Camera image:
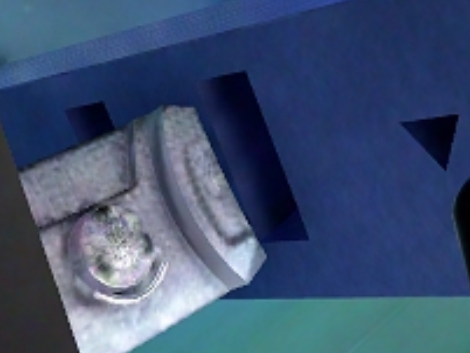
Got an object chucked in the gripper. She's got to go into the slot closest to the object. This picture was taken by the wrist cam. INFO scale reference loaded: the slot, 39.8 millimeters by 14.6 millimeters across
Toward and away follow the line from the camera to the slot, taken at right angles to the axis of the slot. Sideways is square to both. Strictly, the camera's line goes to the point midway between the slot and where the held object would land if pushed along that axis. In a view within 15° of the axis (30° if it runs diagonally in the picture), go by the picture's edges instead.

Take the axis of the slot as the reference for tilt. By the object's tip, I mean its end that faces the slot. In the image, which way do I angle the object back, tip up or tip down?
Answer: Tip up
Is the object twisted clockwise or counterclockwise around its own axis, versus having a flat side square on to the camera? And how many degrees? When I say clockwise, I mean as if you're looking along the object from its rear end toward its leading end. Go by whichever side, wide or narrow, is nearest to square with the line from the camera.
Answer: Clockwise, 1 degree
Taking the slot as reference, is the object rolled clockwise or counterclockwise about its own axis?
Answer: Counterclockwise
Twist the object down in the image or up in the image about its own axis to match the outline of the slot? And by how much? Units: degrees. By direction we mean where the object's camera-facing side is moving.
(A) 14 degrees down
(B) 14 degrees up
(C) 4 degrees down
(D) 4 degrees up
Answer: A
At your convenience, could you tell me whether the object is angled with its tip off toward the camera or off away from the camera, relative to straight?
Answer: Toward
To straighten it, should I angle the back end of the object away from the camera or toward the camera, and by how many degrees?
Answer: Toward the camera, 5 degrees
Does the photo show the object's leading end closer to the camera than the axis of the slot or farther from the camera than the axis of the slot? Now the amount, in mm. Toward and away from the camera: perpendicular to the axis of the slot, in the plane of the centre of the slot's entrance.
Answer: Farther, 0.2 mm
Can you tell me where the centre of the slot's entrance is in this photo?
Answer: [252, 160]
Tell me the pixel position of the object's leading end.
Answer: [212, 190]
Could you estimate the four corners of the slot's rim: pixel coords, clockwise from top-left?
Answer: [194, 81], [245, 70], [310, 239], [258, 243]
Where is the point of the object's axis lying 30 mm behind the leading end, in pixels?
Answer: [98, 247]
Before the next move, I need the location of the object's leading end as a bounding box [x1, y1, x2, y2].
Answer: [153, 105, 264, 278]
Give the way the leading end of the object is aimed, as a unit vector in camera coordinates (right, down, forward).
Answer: [0.70, -0.34, 0.63]
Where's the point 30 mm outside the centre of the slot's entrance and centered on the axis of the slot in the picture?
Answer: [167, 226]
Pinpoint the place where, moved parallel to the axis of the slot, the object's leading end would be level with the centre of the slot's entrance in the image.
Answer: [251, 160]
